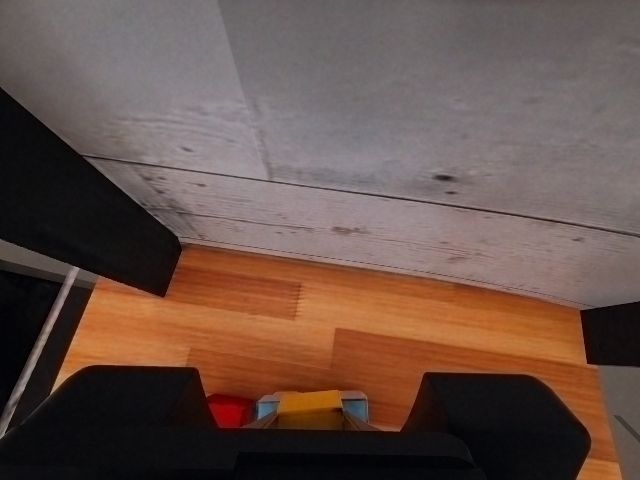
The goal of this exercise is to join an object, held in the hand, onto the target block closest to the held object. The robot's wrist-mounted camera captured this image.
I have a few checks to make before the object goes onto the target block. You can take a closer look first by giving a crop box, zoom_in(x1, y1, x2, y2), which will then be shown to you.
zoom_in(220, 290, 410, 480)
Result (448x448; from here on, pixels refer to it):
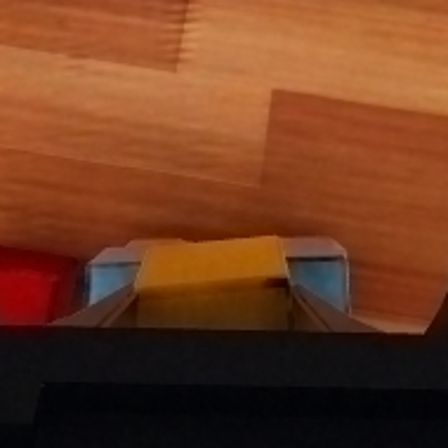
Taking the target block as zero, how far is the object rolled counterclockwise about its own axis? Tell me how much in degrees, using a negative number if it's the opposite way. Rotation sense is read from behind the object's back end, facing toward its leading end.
3
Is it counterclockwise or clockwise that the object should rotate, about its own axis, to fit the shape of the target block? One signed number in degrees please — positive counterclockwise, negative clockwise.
-3
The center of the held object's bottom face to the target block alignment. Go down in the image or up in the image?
down
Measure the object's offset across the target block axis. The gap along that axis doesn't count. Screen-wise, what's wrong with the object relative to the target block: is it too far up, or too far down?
It's too far up on the screen.
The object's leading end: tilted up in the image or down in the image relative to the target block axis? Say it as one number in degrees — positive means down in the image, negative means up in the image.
-8
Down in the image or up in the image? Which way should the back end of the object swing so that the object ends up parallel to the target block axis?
up
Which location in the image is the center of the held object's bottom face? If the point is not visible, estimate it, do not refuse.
(219, 311)
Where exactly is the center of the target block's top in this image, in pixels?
(217, 331)
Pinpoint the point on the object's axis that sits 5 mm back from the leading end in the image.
(218, 319)
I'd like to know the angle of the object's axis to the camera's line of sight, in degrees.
19°
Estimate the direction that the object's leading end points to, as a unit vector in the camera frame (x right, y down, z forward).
[0.00, 0.20, 0.98]
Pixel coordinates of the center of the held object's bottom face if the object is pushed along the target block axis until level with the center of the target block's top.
(219, 306)
